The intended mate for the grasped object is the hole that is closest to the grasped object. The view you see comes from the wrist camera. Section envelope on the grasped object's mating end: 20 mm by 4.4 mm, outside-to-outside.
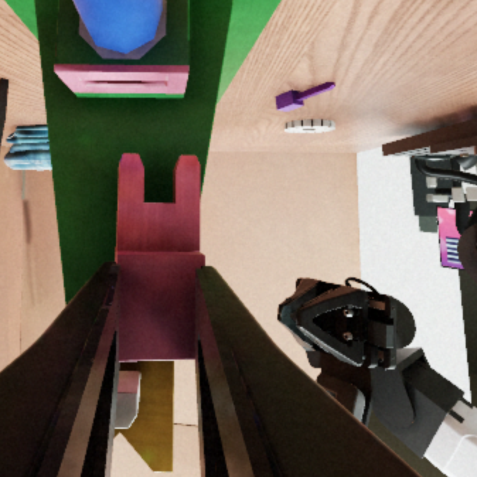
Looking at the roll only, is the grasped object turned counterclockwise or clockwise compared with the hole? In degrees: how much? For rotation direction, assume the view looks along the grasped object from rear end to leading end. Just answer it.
Clockwise, 8 degrees
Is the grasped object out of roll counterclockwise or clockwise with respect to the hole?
Clockwise
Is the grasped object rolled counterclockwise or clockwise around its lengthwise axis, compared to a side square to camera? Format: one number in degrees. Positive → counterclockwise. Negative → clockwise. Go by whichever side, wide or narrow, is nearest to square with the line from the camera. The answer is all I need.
-7
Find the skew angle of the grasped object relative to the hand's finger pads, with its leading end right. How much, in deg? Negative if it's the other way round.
0
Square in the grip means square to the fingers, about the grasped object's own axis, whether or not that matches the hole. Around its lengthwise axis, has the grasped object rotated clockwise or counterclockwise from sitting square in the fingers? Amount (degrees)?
Clockwise, 7 degrees
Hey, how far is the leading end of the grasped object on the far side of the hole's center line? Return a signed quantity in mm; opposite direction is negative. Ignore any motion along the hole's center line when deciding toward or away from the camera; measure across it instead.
-1
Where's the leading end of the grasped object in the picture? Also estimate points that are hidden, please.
(159, 154)
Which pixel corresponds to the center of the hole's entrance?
(124, 84)
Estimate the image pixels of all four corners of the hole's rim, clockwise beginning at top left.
(82, 80), (165, 81), (165, 87), (87, 86)
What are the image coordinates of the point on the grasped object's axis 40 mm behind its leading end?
(156, 325)
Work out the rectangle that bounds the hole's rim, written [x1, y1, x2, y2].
[82, 80, 165, 87]
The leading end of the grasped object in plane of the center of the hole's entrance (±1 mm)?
No
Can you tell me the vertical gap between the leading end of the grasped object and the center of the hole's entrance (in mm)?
18 mm
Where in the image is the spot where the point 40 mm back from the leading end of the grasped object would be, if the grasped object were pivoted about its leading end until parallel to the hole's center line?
(156, 325)
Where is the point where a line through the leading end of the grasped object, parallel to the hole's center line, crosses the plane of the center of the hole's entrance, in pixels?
(160, 83)
